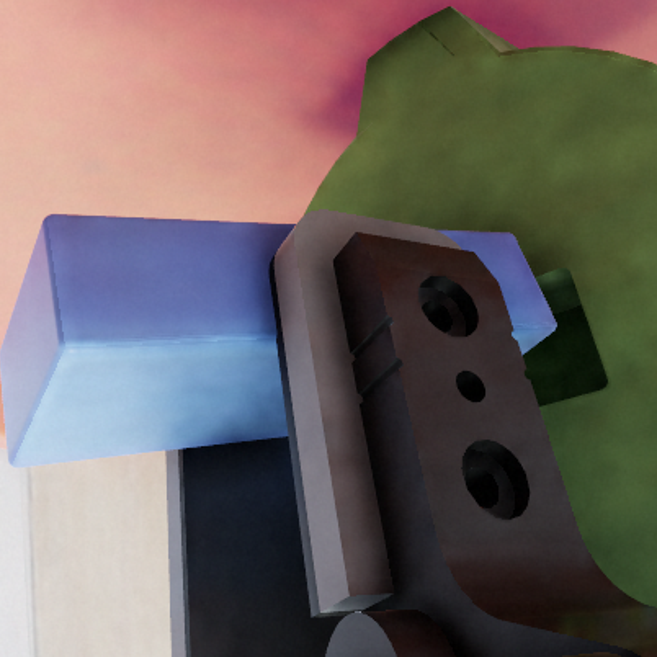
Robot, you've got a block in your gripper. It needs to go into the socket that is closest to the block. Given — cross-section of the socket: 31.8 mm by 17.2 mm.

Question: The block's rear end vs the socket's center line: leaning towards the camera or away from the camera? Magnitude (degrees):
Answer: 16.9° away

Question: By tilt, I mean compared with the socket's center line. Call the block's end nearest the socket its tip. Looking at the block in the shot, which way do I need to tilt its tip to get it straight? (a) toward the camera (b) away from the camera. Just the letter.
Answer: b

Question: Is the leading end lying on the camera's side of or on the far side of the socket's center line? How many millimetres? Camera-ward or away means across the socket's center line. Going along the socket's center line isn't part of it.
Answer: 0 mm

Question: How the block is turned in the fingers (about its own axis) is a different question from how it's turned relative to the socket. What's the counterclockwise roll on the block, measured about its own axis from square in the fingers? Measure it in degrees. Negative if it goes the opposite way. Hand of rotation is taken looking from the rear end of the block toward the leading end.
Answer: -0.1

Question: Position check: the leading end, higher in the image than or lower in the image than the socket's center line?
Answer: Higher

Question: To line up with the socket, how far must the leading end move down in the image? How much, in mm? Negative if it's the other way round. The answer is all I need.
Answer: 4

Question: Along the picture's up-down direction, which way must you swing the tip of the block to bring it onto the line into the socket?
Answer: Downward

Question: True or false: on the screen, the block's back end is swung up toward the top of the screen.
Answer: False

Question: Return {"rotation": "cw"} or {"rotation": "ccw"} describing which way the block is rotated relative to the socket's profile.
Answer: {"rotation": "ccw"}

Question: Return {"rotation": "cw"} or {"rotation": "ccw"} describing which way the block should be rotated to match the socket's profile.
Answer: {"rotation": "cw"}

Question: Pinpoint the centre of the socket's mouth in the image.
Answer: (490, 356)

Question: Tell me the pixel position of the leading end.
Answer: (475, 330)

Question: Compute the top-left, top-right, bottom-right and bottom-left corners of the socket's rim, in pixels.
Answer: (393, 331), (570, 263), (609, 387), (417, 440)

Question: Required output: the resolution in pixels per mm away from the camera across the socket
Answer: 6.1

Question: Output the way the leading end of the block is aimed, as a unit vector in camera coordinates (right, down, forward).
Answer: [0.86, 0.04, 0.52]

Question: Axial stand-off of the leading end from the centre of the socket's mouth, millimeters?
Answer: 5 mm

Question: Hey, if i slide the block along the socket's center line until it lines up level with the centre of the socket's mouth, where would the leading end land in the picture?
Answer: (492, 332)
